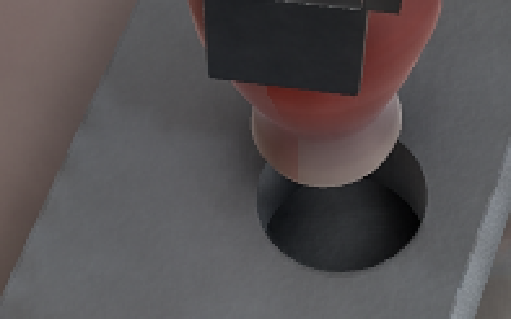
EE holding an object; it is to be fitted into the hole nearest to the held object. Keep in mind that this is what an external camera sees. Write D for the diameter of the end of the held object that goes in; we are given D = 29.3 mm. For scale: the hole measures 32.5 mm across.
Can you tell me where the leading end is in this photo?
(326, 127)

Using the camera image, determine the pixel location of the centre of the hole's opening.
(341, 195)

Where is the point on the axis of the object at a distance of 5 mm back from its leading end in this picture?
(325, 112)

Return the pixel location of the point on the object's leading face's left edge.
(254, 132)

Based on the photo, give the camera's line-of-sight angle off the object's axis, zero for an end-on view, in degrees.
32 degrees

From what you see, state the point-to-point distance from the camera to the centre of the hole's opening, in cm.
34.7 cm

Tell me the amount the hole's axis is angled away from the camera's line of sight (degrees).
30 degrees

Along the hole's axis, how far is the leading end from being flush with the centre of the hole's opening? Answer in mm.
10.5 mm

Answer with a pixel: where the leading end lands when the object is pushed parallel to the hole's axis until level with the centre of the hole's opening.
(328, 156)

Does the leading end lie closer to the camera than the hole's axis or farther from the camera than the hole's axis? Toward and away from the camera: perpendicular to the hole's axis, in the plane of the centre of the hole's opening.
farther

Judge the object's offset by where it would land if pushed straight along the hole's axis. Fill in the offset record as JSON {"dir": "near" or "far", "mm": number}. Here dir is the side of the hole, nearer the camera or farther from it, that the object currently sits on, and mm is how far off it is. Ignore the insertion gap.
{"dir": "far", "mm": 8.9}

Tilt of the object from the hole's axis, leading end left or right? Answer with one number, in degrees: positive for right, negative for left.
1

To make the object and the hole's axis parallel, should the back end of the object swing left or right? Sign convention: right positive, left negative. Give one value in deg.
1
